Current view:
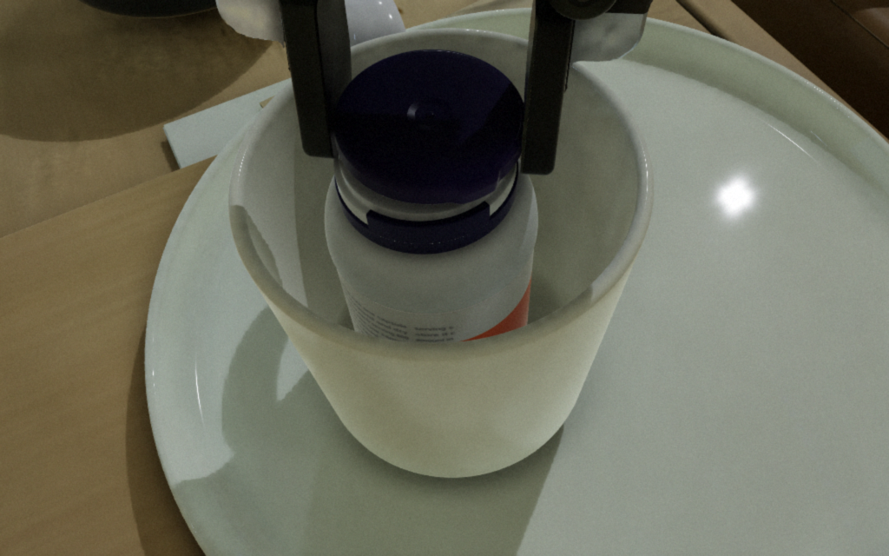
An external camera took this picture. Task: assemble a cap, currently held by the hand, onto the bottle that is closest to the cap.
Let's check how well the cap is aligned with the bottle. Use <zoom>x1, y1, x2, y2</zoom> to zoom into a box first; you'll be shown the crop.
<zoom>190, 0, 540, 350</zoom>
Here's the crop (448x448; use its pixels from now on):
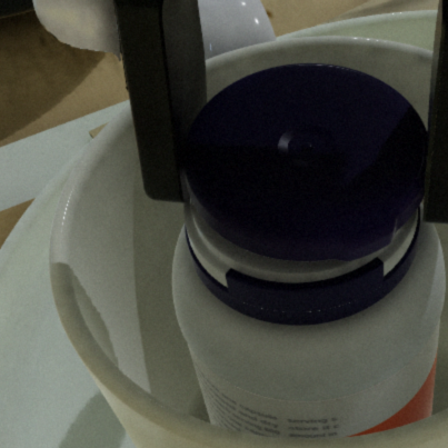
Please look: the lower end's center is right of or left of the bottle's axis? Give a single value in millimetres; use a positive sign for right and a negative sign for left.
+1.9
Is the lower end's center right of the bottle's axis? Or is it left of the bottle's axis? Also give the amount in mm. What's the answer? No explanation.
right, 1.9 mm
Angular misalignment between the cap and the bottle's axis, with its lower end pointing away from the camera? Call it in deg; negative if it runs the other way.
+0.9
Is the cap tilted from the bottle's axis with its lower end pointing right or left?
left
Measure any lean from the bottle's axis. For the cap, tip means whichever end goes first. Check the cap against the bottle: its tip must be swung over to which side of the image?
Right
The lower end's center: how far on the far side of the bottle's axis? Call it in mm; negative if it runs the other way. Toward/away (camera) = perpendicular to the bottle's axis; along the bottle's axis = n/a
+1.5
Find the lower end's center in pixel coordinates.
x=309, y=168
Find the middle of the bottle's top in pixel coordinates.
x=299, y=187
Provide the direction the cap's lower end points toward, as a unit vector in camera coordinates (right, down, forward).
[0.01, 0.53, 0.85]
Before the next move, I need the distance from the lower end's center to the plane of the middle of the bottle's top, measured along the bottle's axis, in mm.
2.3 mm
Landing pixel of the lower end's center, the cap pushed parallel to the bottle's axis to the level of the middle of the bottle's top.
x=310, y=178
